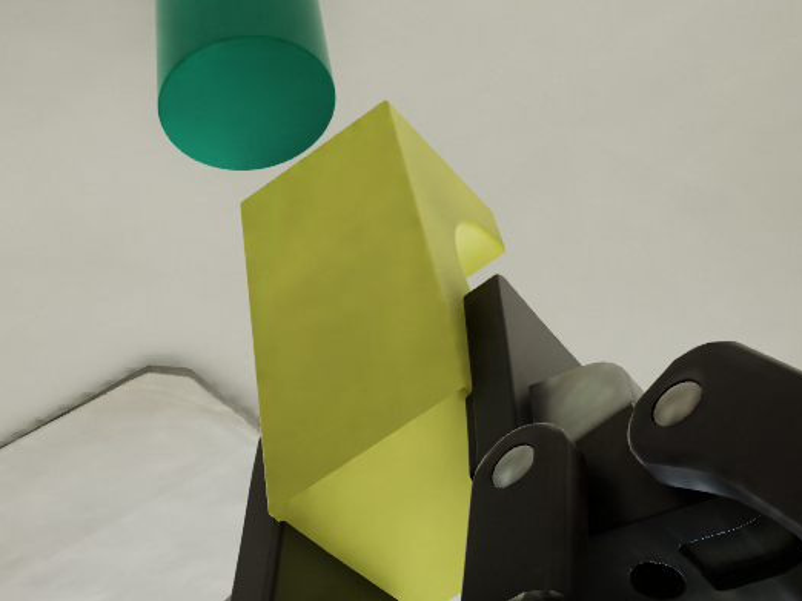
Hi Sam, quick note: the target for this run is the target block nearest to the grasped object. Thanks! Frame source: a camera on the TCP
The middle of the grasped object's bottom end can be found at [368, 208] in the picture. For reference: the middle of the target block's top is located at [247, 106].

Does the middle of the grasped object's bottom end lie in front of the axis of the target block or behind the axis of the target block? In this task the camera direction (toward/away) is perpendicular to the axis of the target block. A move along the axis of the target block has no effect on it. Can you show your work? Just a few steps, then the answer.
Leading end at [368, 208], target block at [247, 106]
Gap along the axis ≈ 16.4 mm
Pushed straight on, it lands at [355, 139]
Its miss has a component of 48.0 px away from the viewer
Scale that way ≈ 4.62 px/mm
Offset = 48.0 / 4.62 = 10.4 mm
Answer: behind
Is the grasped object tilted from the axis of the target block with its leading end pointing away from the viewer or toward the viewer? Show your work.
If it were straight, the grasped object would be seen about 45° from end-on
It's seen about 38° from end-on
Its tail end leans 45 - 38 = 7° toward the viewer, so its leading end points away from the viewer
Answer: away
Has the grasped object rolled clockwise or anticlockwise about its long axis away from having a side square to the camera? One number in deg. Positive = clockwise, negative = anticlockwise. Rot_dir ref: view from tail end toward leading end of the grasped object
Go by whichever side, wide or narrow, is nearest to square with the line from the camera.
-27
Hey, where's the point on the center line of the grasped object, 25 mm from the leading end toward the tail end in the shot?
[392, 314]
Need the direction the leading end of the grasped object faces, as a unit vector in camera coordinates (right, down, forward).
[-0.15, -0.51, 0.85]
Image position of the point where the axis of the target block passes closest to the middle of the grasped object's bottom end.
[255, 176]
